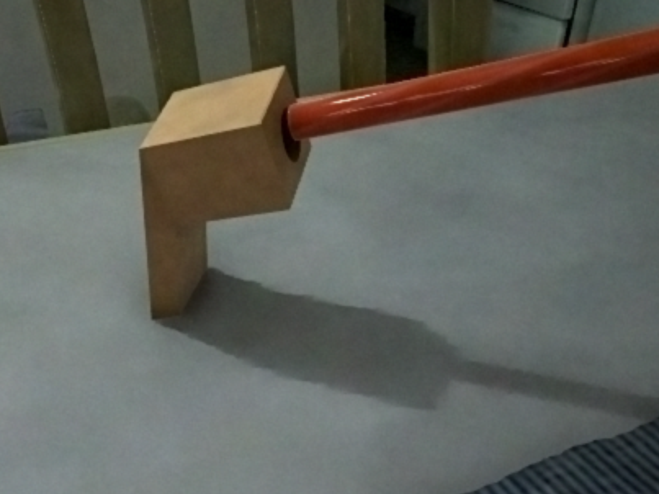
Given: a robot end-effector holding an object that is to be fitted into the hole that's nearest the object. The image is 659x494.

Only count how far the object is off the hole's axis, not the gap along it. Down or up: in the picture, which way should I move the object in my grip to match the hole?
down
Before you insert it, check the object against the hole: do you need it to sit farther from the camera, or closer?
Farther
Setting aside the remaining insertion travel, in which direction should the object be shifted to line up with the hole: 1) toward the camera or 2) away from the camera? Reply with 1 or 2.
2
